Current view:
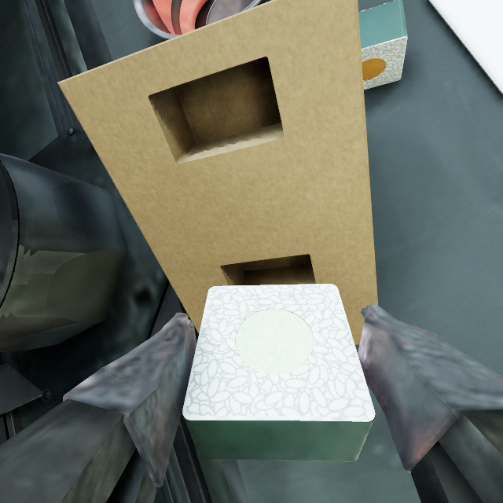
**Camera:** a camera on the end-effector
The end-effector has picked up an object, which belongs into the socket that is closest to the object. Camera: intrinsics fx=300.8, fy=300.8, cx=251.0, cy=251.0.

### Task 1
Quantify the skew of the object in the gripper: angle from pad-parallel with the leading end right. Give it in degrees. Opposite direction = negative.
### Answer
0

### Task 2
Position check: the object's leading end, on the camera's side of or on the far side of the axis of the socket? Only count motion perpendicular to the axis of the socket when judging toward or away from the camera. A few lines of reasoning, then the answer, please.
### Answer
Leading end at (272, 308), socket at (269, 280)
Gap along the axis ≈ 31.0 mm
Pushed straight in, it lands at (280, 249)
Its miss has a component of 31.6 px towards the camera
Scale that way ≈ 1.91 px/mm
Offset = 31.6 / 1.91 = 16.5 mm
Final answer: Camera's side

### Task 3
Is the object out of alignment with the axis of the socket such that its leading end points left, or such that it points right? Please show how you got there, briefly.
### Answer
Leading end at (272, 308)
30 mm back along its center line: (275, 408)
If it were straight, that would be at (259, 405)
The difference has a component of 16.8 px right
At about 4.42 px/mm, that's 16.8 / 4.42 = 3.8 mm
Its rear end leans asin(3.8 / 30) = 7° that way, so its leading end points left
Final answer: Left

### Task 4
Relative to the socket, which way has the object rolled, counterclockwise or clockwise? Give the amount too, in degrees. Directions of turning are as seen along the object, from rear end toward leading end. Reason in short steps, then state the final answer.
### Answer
Across its leading end, its midline runs from (214, 309) to (332, 307)
Matched to the socket, that would run from (217, 318) to (332, 298)
So it's rolled about 13° clockwise
Final answer: 13° clockwise

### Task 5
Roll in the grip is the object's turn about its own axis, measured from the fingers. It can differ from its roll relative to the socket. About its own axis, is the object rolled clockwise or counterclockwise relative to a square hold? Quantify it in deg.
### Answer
0°

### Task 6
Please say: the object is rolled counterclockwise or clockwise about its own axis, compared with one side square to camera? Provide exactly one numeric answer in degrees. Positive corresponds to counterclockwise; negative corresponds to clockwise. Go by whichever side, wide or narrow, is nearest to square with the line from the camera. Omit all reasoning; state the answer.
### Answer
0
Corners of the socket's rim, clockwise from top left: (219, 265), (309, 253), (318, 294), (235, 302)
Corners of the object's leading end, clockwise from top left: (209, 284), (336, 282), (329, 330), (218, 331)
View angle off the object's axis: 48°
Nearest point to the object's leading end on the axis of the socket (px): (259, 340)
